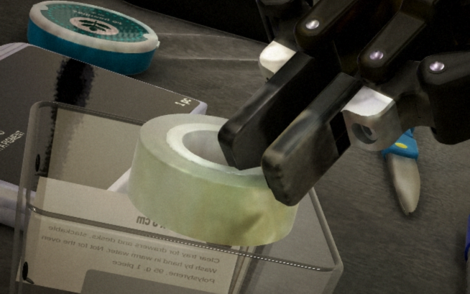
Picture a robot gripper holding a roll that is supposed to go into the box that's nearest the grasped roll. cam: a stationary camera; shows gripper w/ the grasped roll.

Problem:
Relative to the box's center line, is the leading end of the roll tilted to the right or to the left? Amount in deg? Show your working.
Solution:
Leading end at (210, 205)
10 mm back along its center line: (217, 176)
If it were straight, that would be at (218, 176)
The difference has a component of 0.8 px to the left
At about 3.25 px/mm, that's 0.8 / 3.25 = 0.2 mm
Its top leans asin(0.2 / 10) = 1° that way, so its leading end points to the right
So: Right, 1°

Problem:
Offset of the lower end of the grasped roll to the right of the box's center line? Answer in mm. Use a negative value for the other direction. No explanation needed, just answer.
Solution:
+12.1

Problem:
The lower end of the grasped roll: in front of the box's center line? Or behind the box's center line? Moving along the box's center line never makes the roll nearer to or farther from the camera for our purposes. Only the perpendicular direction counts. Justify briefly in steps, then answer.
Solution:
Leading end at (210, 205), box at (178, 178)
Gap along the axis ≈ 2.5 mm
Pushed straight in, it lands at (208, 212)
Its miss has a component of 25.6 px toward the viewer
Scale that way ≈ 1.14 px/mm
Offset = 25.6 / 1.14 = 22.5 mm
So: In front

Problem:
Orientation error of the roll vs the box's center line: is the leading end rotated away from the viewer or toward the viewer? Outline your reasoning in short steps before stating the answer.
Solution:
If it were straight, the roll would be seen about 68° from end-on
It's seen about 66° from end-on
Its top leans 68 - 66 = 2° toward the viewer, so its leading end points away from the viewer
So: Away
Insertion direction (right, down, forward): [-0.27, 0.92, 0.30]
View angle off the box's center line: 69°
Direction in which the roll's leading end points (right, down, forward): [-0.24, 0.91, 0.34]
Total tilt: 3°
